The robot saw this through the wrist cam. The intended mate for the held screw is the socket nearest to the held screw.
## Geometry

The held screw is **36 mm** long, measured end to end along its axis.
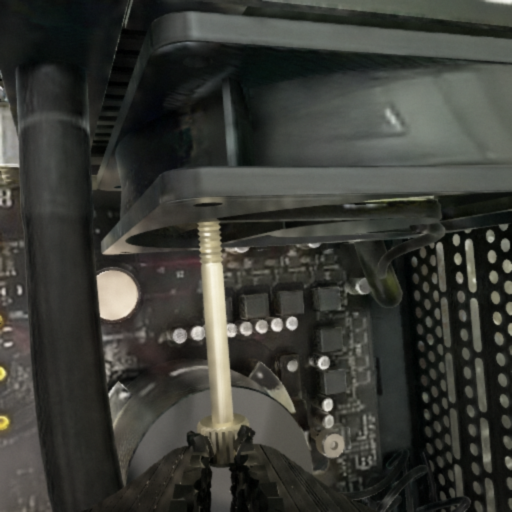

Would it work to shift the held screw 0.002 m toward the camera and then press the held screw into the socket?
No. Tilt the held screw's back end 3° toward the camera, pivoting on its leading end. Then make that move, and push it straight in.
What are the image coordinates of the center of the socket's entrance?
(207, 204)
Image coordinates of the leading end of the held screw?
(208, 218)
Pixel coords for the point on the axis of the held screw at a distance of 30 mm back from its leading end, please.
(222, 420)
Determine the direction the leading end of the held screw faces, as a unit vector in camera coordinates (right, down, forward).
[-0.07, -1.00, -0.04]
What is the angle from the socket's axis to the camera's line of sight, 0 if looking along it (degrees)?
83°
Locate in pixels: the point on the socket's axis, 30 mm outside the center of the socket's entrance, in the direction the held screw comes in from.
(223, 413)
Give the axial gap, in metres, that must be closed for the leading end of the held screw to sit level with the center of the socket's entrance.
0.002 m
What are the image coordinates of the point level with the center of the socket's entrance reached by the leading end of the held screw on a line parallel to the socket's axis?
(207, 205)
